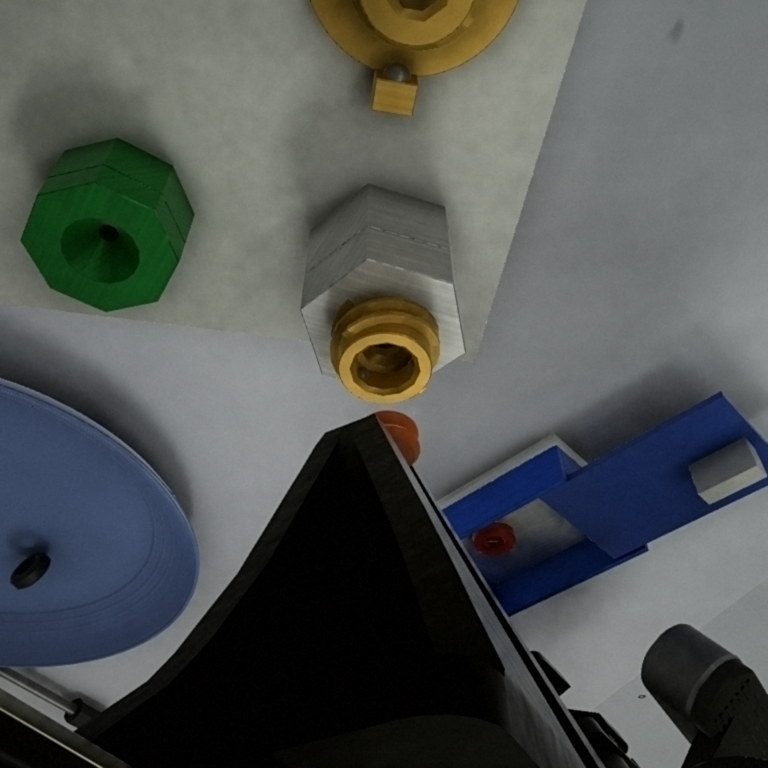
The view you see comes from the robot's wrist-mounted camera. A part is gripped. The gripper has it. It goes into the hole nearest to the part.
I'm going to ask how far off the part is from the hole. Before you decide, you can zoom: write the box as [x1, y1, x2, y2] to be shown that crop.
[270, 240, 520, 490]
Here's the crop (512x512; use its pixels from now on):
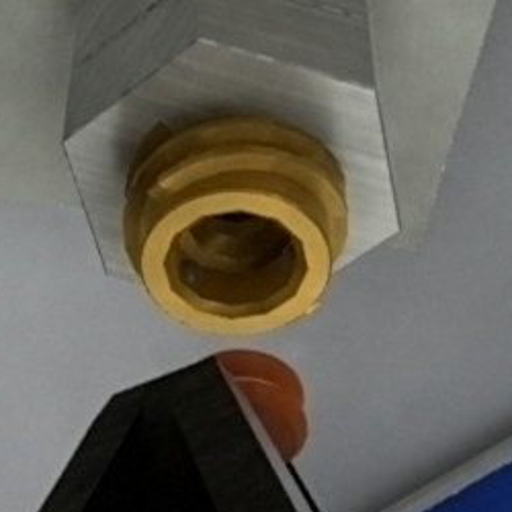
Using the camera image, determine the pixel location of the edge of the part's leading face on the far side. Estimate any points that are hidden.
(237, 435)
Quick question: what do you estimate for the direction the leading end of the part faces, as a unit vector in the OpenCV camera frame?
[-0.05, -0.65, 0.76]
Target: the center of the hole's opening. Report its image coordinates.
(235, 265)
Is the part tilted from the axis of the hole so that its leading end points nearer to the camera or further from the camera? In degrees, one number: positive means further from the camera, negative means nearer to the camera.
1.4
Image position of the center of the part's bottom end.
(237, 388)
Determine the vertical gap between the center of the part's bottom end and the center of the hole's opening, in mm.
22.8
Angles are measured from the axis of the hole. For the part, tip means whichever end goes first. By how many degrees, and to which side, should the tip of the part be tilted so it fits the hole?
2.7° to the right
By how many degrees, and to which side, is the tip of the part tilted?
2.7° to the left
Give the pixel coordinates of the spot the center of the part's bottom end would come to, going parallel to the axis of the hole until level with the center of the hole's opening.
(236, 228)
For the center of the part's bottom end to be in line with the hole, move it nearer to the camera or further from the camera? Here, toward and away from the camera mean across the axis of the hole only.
further
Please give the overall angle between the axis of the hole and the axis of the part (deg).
3.0
